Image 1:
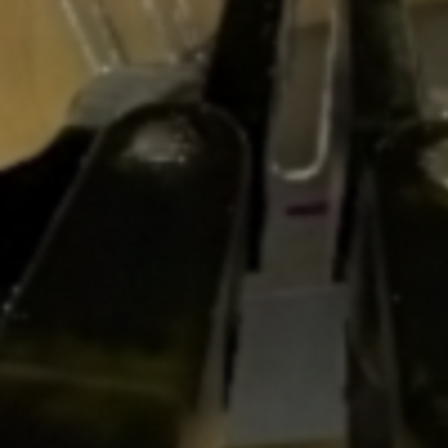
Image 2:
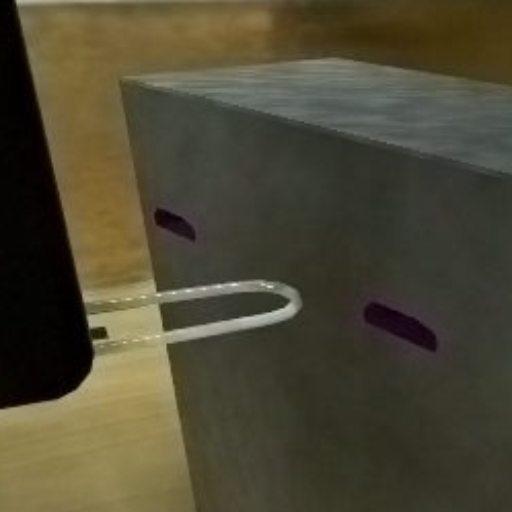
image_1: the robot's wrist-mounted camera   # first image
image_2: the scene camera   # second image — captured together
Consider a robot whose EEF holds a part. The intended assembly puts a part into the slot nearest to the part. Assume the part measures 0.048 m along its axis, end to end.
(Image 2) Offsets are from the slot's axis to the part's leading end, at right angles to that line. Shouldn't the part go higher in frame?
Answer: No

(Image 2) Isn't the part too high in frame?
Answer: Yes

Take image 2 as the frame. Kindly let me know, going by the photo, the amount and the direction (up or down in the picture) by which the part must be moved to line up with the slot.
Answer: Down, 6 mm

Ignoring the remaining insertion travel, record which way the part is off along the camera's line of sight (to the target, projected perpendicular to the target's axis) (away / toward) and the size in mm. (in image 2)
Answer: Toward, 4 mm

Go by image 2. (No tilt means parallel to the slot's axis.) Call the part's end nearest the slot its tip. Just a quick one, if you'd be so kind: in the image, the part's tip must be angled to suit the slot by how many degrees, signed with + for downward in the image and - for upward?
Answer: -8°

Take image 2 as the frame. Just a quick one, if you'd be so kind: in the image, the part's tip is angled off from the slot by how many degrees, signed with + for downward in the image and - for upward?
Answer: +8°

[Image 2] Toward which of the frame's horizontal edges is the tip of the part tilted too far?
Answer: Toward the bottom edge

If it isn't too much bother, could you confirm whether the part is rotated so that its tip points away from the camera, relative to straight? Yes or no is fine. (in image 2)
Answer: No
